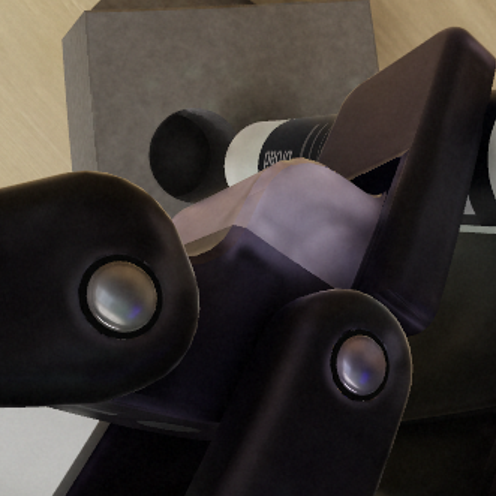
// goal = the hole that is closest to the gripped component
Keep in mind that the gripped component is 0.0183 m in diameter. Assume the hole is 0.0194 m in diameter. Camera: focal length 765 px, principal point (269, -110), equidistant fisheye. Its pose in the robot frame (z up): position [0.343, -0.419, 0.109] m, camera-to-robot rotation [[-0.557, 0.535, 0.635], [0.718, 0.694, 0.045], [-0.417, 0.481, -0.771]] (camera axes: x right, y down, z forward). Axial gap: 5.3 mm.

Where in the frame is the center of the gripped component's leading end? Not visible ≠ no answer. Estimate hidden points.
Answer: (267, 166)
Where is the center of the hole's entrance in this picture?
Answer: (196, 155)
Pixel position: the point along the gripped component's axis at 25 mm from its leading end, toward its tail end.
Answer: (322, 166)
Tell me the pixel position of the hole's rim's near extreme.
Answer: (148, 153)
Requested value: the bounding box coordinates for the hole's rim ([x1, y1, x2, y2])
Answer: [149, 108, 242, 203]
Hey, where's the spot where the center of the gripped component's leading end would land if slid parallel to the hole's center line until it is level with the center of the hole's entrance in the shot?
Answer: (258, 166)
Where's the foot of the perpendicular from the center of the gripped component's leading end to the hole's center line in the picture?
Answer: (204, 155)
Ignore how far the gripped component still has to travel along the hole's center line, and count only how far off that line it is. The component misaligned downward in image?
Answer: Yes
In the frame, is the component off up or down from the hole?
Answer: down
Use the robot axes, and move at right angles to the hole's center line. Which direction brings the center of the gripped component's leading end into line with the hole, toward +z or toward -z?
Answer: +z
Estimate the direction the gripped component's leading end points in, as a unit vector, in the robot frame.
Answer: [0.93, 0.00, -0.36]
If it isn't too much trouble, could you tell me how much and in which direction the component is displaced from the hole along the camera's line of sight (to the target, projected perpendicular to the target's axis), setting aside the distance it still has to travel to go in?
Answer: 13.1 mm away from the camera
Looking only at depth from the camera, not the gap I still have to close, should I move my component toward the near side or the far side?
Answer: Toward the near side.
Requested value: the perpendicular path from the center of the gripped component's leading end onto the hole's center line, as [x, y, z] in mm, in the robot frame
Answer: [2.5, -11.4, 6.3]
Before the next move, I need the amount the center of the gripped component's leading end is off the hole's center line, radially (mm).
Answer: 13.2
